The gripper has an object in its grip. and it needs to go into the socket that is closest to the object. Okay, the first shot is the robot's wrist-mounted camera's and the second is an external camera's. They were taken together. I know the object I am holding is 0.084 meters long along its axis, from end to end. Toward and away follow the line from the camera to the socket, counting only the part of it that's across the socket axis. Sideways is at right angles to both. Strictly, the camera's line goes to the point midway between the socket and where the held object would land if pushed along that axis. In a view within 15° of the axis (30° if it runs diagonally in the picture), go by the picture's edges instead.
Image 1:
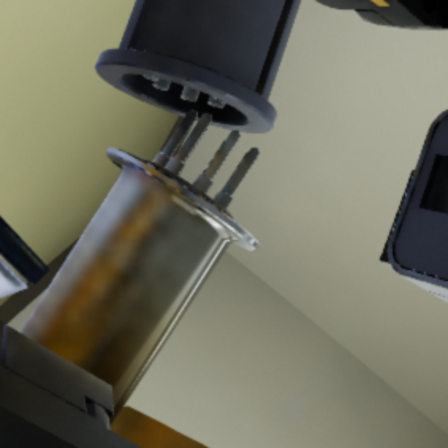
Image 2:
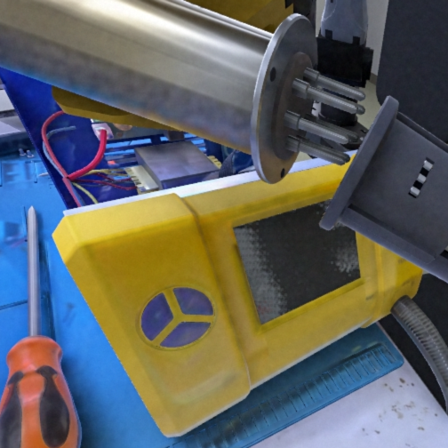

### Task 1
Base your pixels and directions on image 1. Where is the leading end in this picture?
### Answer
[226, 131]
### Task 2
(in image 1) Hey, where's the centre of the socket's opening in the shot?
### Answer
[183, 99]
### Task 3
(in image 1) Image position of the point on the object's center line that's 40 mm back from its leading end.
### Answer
[91, 338]
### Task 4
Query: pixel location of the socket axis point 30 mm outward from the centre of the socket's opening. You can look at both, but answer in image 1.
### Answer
[121, 277]
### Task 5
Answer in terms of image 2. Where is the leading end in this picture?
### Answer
[355, 131]
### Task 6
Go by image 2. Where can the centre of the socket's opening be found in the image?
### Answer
[351, 162]
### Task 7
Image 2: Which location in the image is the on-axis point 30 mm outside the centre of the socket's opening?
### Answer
[214, 79]
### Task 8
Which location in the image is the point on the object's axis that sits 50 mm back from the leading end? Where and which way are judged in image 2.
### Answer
[91, 36]
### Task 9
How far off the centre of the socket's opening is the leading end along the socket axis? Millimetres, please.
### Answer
2.0 mm
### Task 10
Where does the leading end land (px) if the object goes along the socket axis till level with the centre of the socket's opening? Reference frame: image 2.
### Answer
[365, 137]
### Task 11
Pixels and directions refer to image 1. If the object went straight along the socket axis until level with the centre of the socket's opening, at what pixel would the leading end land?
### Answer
[230, 120]
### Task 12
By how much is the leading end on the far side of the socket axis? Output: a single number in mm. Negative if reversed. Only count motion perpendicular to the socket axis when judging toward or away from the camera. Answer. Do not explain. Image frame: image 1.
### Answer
3.0
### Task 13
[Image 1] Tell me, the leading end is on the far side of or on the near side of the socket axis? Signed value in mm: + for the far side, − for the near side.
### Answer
3.0
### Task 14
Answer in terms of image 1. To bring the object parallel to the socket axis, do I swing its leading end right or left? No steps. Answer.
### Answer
left
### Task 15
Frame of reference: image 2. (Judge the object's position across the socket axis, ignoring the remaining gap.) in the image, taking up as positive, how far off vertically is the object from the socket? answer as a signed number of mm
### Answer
+5.5 mm
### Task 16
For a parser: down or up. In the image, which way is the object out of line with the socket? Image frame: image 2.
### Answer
up
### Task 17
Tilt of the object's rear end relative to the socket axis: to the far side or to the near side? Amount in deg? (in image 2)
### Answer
far side, 7°
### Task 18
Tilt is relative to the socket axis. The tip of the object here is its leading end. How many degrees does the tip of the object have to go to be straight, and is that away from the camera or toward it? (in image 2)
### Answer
7°, away from the camera
